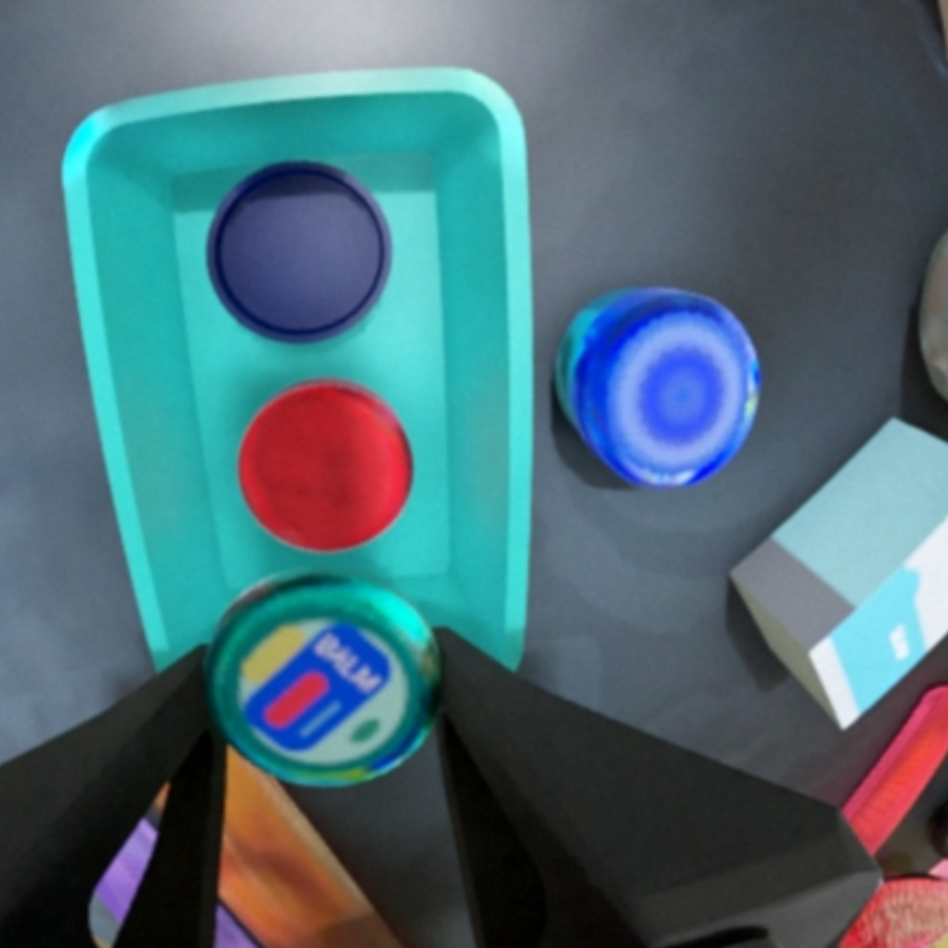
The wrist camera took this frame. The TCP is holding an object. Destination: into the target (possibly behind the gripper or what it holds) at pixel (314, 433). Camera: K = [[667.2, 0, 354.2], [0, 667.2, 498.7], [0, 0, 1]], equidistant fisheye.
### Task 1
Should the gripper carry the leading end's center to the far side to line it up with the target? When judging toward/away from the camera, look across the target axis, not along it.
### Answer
no
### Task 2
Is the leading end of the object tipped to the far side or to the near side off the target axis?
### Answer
far side
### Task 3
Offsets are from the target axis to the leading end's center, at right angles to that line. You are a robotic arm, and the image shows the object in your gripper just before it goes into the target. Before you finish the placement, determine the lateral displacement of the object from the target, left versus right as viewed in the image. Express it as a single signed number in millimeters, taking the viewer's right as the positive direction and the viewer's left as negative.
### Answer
+2 mm
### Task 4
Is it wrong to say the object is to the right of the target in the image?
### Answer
No
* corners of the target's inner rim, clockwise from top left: (81, 131), (496, 91), (502, 679), (182, 703)
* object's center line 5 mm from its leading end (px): (323, 690)
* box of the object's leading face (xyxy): [208, 565, 439, 767]
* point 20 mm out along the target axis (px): (311, 479)
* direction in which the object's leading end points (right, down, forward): [-0.03, -0.23, 0.97]
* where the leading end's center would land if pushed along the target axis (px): (323, 624)
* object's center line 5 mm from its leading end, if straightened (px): (323, 694)
